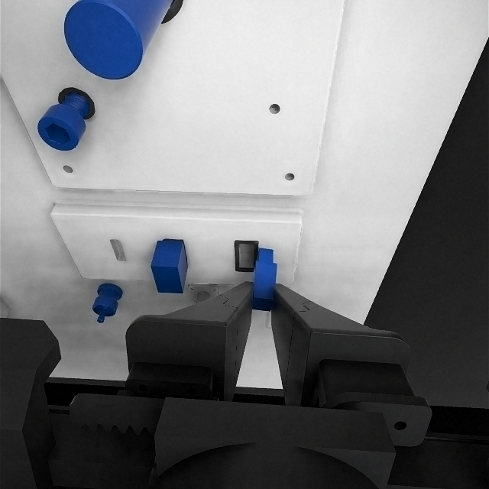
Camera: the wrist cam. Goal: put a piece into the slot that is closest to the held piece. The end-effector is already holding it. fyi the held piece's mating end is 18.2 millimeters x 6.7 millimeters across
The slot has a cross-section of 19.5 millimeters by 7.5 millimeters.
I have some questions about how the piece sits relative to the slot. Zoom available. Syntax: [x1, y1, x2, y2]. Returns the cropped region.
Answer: [210, 210, 310, 310]
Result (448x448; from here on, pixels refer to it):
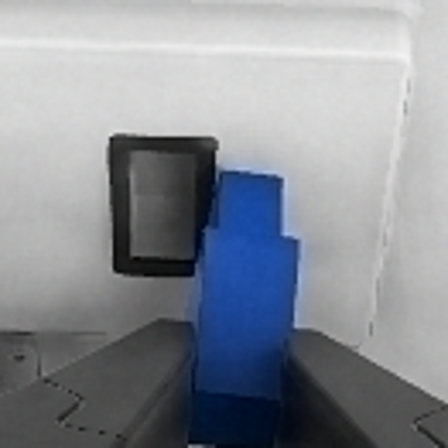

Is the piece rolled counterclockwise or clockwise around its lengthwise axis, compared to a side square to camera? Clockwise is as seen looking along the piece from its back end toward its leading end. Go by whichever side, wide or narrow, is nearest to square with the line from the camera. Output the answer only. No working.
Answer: Clockwise

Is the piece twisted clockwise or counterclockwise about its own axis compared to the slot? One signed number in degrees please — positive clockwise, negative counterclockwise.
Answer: 7

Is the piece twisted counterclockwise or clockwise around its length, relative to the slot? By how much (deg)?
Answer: 7° clockwise

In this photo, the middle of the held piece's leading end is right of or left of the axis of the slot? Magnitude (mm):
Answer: 8.4 mm right

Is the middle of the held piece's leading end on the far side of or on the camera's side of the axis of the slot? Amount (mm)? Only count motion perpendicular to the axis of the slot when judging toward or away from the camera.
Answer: 0.4 mm to the camera's side

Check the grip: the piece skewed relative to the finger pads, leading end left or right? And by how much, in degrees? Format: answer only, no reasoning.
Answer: 0°

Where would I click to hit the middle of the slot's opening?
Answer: (162, 210)

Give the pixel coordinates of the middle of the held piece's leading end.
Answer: (237, 227)

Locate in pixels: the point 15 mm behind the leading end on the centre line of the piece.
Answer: (234, 336)

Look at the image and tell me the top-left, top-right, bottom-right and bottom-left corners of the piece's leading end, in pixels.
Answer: (220, 168), (282, 176), (253, 282), (195, 275)

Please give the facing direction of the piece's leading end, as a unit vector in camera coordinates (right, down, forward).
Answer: [0.05, -0.73, 0.68]

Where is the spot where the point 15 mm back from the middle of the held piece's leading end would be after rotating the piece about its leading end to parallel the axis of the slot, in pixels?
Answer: (234, 338)
